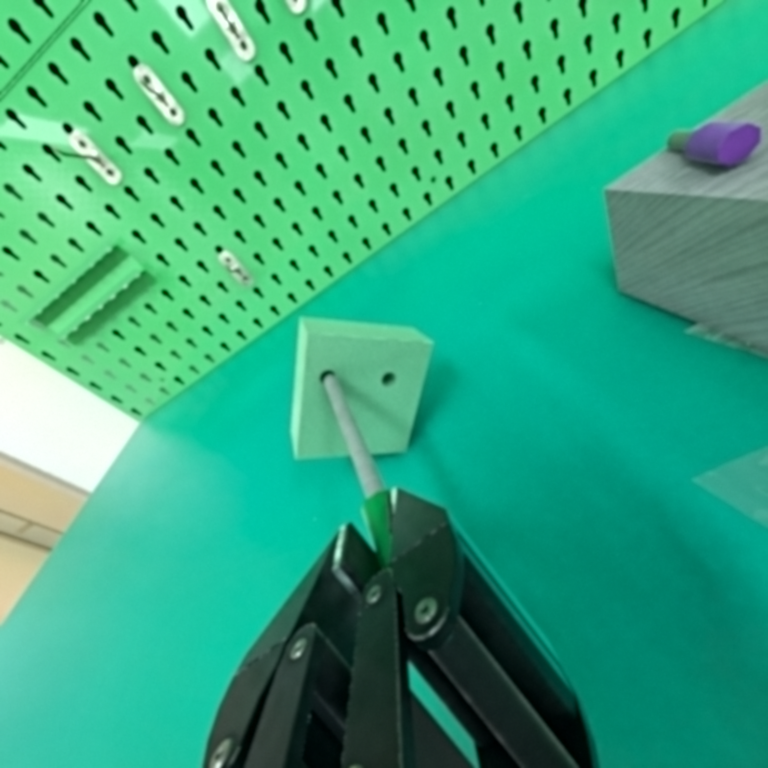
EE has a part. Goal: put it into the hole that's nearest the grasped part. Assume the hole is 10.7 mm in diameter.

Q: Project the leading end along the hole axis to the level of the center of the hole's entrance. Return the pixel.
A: (328, 375)
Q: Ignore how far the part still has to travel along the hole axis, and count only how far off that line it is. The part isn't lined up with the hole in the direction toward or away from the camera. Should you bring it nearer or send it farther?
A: Farther
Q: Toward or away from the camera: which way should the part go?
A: Away from the camera
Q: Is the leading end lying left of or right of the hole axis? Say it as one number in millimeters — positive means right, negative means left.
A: +1
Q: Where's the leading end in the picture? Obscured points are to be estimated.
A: (329, 378)
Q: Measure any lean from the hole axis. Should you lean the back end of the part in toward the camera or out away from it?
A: toward
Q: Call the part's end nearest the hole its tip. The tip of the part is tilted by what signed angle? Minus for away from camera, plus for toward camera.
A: +6°
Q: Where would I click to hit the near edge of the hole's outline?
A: (324, 370)
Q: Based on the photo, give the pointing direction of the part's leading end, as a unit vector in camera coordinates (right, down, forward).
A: [-0.34, -0.52, 0.78]
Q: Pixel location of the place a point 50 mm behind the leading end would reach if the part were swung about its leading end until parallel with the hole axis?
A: (349, 421)
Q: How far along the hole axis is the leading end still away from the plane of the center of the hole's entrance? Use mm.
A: 5 mm
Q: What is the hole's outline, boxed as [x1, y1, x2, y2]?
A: [319, 369, 336, 385]
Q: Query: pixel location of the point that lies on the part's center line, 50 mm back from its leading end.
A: (350, 430)
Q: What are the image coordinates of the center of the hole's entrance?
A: (328, 377)
